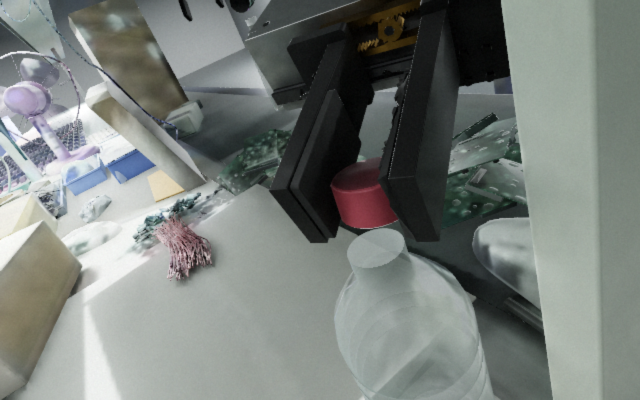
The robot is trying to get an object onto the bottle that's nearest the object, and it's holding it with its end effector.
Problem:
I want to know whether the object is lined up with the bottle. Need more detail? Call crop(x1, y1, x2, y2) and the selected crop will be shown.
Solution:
crop(280, 140, 470, 330)
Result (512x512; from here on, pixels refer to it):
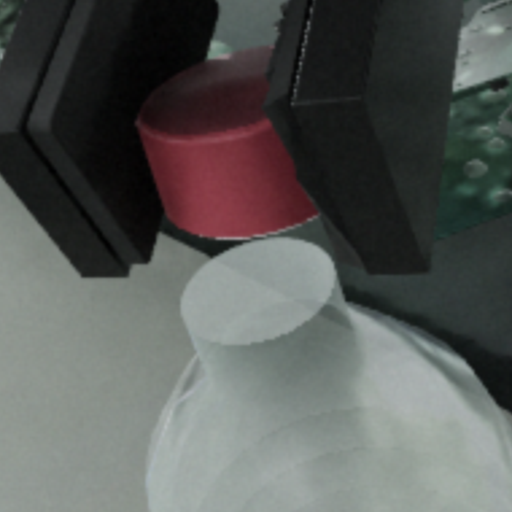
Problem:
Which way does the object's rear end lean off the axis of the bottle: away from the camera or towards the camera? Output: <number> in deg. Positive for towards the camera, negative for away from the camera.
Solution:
-4.5
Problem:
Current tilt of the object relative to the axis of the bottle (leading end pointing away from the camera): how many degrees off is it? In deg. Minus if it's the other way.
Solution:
-4.5
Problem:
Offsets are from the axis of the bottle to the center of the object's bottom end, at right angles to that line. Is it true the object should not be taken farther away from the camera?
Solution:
No
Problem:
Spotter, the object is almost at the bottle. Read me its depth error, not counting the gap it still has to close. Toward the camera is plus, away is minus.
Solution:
+4.7 mm
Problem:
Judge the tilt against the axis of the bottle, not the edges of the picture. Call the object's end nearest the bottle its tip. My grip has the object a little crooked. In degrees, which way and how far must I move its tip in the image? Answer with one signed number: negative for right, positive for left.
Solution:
-2.5°
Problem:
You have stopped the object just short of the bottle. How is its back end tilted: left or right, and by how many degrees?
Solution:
Right, 2.5°
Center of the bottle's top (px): [256, 288]
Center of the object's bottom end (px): [263, 186]
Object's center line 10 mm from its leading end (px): [243, 116]
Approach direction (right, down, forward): [0.34, 0.81, 0.47]
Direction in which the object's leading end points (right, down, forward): [0.31, 0.86, 0.41]
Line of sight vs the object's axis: 61.9°
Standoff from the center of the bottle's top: 18.3 mm
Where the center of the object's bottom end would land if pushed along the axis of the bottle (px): [300, 296]
